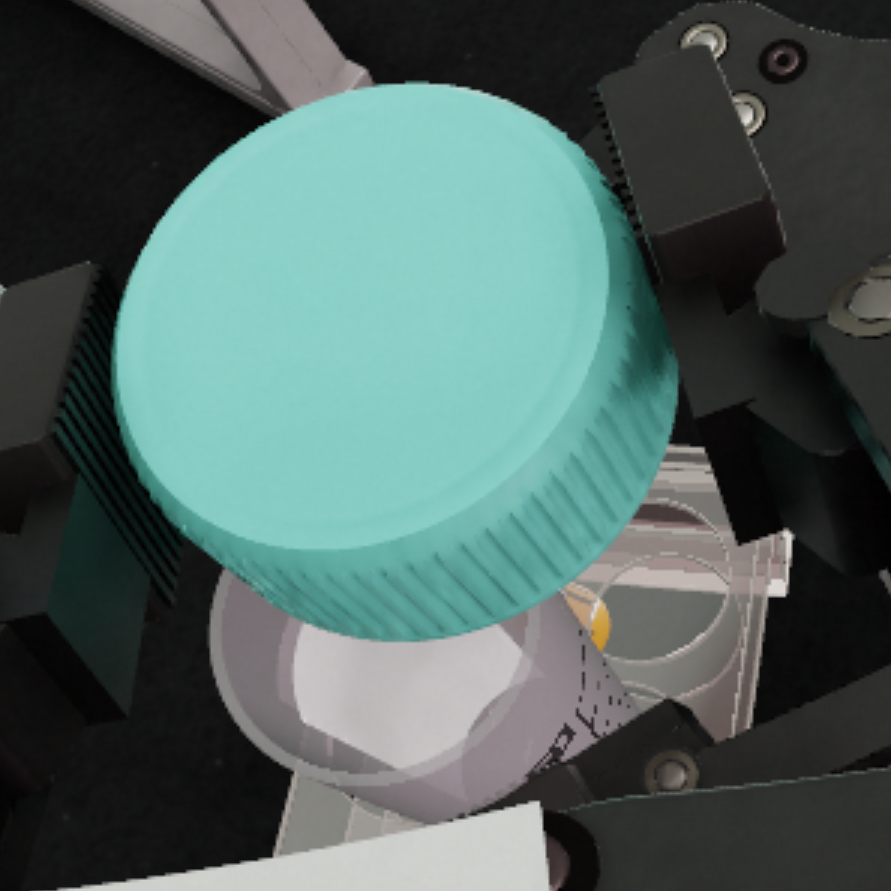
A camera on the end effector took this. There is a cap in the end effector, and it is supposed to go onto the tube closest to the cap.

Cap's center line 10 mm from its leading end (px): (371, 328)
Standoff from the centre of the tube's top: 25 mm
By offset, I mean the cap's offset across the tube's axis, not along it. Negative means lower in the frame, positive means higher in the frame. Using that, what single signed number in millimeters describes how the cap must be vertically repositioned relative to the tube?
-8 mm
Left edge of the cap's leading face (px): (189, 422)
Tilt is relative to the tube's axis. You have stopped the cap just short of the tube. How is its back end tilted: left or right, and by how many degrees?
Left, 3°
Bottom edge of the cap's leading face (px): (422, 643)
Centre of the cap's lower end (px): (422, 394)
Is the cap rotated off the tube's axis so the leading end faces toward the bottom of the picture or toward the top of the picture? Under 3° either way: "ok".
ok
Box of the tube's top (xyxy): [208, 462, 538, 787]
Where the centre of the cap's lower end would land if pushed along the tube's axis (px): (502, 514)
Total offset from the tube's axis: 14 mm
